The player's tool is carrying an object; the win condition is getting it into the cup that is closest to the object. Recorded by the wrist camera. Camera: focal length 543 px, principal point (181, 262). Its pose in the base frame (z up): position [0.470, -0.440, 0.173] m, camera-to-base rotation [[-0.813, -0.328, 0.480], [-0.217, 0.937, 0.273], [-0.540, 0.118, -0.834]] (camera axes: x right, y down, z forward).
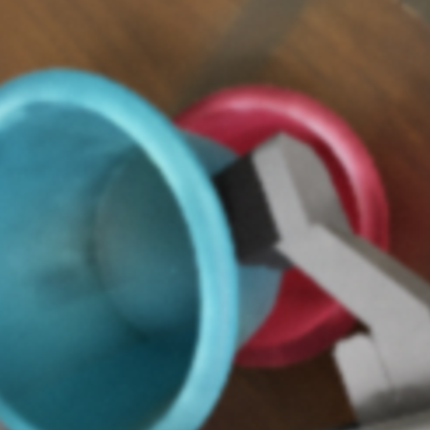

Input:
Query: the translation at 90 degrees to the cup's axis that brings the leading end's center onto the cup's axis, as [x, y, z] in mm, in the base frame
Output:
[-11.4, -7.6, 0.0]

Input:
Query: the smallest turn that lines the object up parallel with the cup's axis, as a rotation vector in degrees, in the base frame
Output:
[2, 1, 0]

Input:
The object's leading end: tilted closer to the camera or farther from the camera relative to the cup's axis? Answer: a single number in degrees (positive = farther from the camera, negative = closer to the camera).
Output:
0

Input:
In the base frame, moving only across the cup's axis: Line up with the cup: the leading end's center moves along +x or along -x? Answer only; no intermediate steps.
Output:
-x

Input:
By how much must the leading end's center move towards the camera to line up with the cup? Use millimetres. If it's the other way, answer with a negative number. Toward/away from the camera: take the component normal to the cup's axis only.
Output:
13.6

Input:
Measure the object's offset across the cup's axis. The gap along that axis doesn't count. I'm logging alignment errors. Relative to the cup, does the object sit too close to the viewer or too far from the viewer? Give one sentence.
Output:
It sits too far from the viewer.
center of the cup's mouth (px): (238, 230)
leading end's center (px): (181, 247)
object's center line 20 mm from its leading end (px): (133, 259)
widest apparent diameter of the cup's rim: 241 px
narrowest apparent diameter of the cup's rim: 216 px
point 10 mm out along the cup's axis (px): (219, 233)
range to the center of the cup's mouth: 13.7 cm
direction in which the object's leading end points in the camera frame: [0.53, -0.16, 0.83]
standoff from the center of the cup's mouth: 6.2 mm
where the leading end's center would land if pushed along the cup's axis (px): (194, 245)
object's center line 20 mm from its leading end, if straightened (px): (133, 255)
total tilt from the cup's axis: 2°
